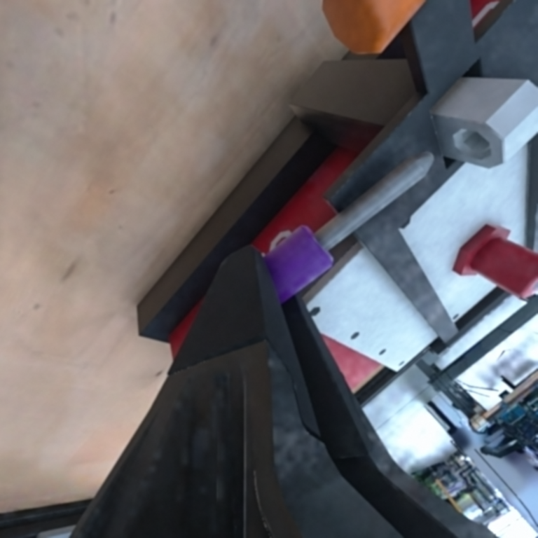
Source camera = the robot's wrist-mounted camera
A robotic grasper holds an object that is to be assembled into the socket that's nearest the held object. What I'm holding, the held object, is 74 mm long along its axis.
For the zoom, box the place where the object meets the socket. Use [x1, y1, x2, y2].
[288, 60, 538, 310]
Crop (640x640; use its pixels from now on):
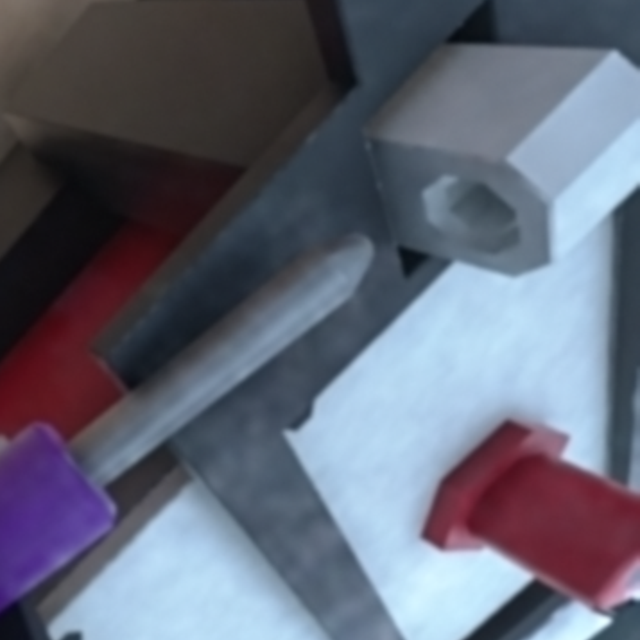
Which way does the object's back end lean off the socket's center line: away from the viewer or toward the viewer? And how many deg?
5° away
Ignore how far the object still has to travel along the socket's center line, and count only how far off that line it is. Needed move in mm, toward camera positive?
-6.6 mm
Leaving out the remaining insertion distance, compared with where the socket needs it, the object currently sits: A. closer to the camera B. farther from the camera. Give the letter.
A
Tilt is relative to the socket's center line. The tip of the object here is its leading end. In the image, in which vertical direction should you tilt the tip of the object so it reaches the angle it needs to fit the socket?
Up
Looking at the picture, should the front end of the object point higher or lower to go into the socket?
higher
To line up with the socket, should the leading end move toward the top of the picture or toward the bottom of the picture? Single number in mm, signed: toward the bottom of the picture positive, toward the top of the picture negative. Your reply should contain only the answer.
5.4
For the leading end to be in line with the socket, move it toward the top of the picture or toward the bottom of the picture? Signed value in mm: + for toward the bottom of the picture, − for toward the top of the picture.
5.4
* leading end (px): (365, 243)
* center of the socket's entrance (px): (471, 216)
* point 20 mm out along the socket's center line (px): (318, 367)
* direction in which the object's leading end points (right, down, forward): [0.75, -0.60, -0.29]
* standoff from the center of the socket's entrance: 10.9 mm
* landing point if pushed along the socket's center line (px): (458, 150)
